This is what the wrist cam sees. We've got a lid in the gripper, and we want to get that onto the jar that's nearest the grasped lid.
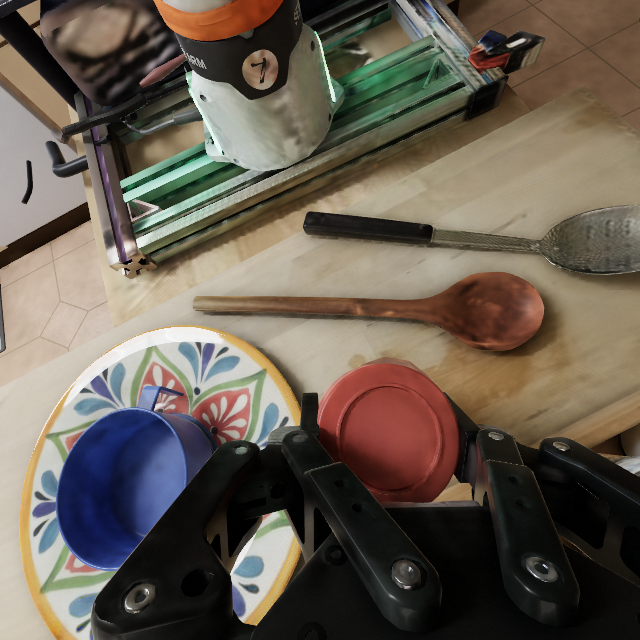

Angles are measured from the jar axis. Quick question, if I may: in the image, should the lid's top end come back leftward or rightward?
It should come back 13° leftward.
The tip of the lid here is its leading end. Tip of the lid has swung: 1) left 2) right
1
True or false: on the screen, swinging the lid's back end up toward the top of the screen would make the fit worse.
False
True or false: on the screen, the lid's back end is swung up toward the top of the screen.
False
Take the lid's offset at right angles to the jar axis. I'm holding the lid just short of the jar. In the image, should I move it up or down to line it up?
up
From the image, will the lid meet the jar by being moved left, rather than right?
No
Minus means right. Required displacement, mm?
-4.9 mm
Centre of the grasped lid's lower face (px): (379, 430)
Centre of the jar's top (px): (389, 404)
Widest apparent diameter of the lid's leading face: 138 px
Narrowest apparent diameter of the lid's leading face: 129 px
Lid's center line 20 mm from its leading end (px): (389, 436)
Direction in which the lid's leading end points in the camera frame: [-0.03, 0.20, 0.98]
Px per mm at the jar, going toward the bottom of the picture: 2.0
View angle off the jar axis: 5°
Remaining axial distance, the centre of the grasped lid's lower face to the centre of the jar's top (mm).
Unclear from nearly end-on: roughly 12 to 32 mm. A look from the side would settle it.
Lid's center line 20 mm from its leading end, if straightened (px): (376, 429)
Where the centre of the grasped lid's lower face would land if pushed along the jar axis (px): (381, 431)
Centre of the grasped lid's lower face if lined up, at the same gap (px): (388, 397)
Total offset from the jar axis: 14.4 mm
